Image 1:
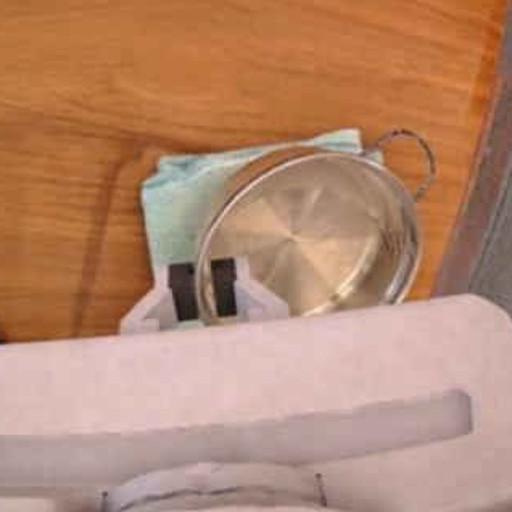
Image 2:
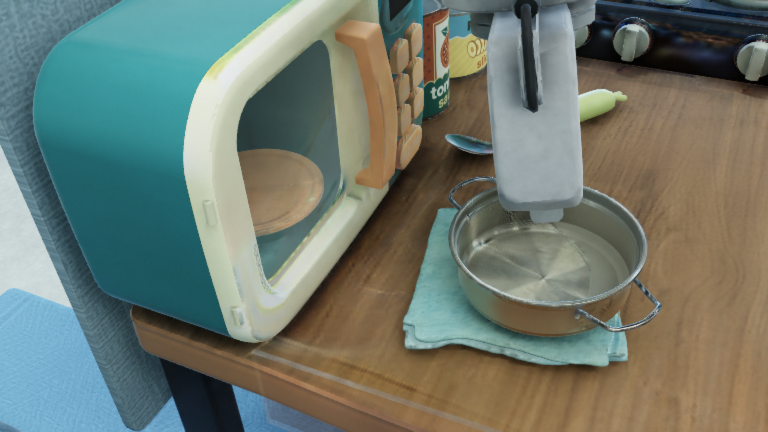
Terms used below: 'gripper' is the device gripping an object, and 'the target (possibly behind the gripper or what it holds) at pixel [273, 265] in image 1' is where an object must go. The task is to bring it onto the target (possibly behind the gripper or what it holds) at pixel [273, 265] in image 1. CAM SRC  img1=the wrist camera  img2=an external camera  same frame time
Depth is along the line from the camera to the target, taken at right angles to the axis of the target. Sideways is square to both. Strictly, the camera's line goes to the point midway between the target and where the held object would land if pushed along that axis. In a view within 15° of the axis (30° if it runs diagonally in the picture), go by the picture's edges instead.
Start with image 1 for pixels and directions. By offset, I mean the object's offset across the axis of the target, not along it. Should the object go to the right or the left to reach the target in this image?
The left
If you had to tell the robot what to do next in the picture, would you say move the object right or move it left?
I'd say move it left.
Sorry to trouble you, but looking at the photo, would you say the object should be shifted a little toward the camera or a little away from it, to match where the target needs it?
away
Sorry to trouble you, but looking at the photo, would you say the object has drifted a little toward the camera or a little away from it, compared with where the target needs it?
toward
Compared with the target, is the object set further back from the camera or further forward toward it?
Further forward
